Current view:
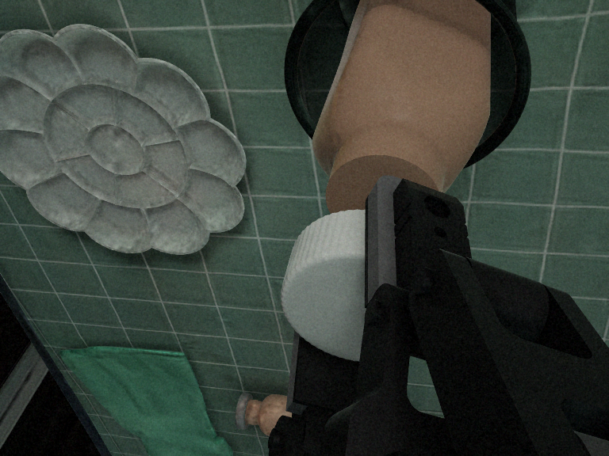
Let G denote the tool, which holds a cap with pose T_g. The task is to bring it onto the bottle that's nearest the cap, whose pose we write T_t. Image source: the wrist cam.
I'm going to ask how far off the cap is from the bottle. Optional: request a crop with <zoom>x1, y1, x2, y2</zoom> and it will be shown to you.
<zoom>200, 60, 460, 320</zoom>
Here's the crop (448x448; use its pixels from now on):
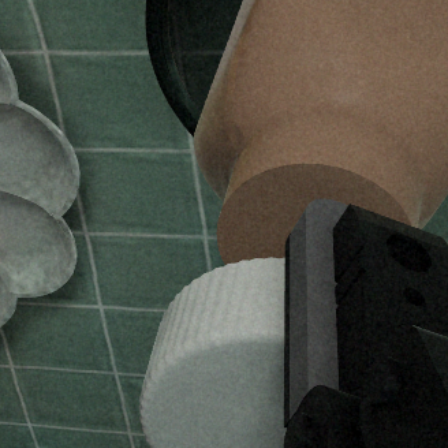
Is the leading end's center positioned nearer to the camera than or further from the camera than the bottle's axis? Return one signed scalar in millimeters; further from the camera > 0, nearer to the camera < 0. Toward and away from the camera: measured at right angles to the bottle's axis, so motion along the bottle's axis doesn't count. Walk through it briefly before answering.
Leading end at (289, 360), bottle at (314, 245)
Gap along the axis ≈ 30.0 mm
Pushed straight on, it lands at (313, 235)
Its miss has a component of 9.4 px nearer to the camera
Scale that way ≈ 4.43 px/mm
Offset = 9.4 / 4.43 = 2.1 mm
Answer: -2.1
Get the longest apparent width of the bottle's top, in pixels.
202
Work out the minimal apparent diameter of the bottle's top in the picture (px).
153
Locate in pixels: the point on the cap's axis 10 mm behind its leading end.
(280, 407)
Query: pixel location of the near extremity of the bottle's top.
(330, 165)
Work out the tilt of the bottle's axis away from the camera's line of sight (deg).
40
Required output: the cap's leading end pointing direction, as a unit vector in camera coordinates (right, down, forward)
[0.20, -0.65, 0.73]
